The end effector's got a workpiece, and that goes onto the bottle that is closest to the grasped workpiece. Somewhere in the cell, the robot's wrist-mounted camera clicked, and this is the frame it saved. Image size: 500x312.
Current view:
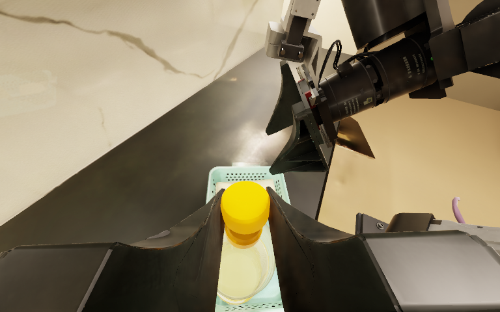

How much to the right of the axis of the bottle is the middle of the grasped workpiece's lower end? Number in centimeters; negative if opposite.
-0.01
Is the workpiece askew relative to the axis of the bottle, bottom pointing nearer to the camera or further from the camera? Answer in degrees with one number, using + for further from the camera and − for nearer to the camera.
-6
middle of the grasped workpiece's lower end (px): (245, 211)
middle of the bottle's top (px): (244, 221)
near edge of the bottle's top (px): (241, 239)
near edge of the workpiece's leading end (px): (242, 234)
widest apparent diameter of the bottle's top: 35 px
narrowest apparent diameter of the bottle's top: 34 px
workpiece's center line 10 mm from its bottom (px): (245, 203)
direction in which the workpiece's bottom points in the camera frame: [0.02, 0.75, 0.66]
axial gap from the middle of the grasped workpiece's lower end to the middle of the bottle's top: 1.90 cm
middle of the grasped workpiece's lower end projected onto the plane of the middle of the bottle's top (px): (244, 222)
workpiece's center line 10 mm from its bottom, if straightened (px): (246, 205)
